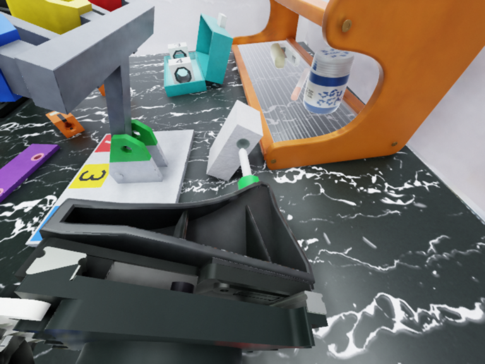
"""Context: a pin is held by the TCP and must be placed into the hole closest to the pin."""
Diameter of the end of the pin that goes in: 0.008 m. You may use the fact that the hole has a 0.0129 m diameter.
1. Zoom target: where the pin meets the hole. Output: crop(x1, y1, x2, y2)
crop(200, 100, 300, 200)
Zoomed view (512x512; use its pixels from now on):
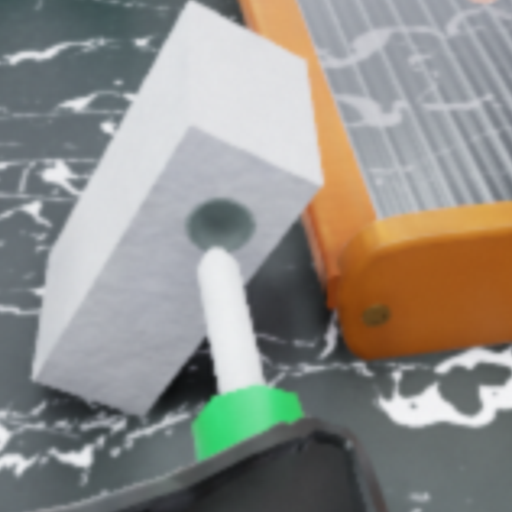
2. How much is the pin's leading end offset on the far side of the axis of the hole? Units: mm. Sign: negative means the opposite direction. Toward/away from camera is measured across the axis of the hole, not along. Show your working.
Leading end at x=215, y=256, hole at x=220, y=226
Gap along the axis ≈ 14.1 mm
Pushed straight in, it lands at x=214, y=210
Its miss has a component of 15.8 px to the near side
Scale that way ≈ 3.85 px/mm
Offset = 15.8 / 3.85 = 4.1 mm
Answer: -4.1
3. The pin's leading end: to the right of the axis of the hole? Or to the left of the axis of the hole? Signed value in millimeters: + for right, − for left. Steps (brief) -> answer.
Leading end at x=215, y=256, hole at x=220, y=226
Gap along the axis ≈ 14.1 mm
Pushed straight in, it lands at x=214, y=210
Its miss has a component of 5.8 px left
Scale that way ≈ 4.83 px/mm
Offset = 5.8 / 4.83 = 1.2 mm
Answer: -1.2
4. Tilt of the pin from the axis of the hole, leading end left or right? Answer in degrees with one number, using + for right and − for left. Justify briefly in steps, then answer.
Leading end at x=215, y=256
30 mm back along its center line: x=237, y=367
If it were straight, that would be at x=217, y=369
The difference has a component of 19.9 px right
At about 5.67 px/mm, that's 19.9 / 5.67 = 3.5 mm
Its rear end leans asin(3.5 / 30) = 7° that way, so its leading end points left
Answer: -7
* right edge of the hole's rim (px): x=251, y=225
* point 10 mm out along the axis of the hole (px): x=221, y=258
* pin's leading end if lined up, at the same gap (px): x=221, y=271
